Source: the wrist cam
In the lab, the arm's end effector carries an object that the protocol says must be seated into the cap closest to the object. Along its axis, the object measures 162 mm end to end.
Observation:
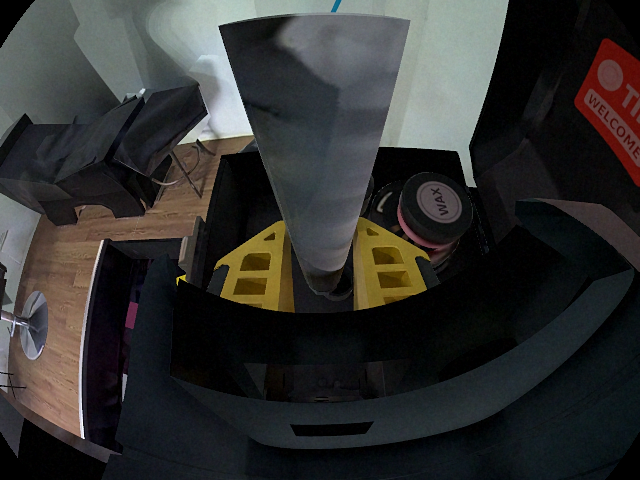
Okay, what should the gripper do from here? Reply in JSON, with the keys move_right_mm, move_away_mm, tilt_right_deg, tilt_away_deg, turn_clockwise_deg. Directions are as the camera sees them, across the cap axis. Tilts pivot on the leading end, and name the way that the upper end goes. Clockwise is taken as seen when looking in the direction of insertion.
{"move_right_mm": 10.2, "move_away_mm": 4.6, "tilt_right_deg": 0, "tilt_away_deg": 1, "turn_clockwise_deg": 0}
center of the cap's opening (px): [337, 279]
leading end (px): [323, 281]
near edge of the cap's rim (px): [336, 293]
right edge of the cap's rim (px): [352, 279]
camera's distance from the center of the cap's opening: 19.0 cm

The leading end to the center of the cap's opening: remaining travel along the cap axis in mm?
Unclear at this size: roughly 1 to 21 mm. A closer look would settle it.
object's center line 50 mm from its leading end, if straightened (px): [321, 254]
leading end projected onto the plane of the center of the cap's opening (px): [323, 284]
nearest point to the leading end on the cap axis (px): [337, 276]
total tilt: 1 degree
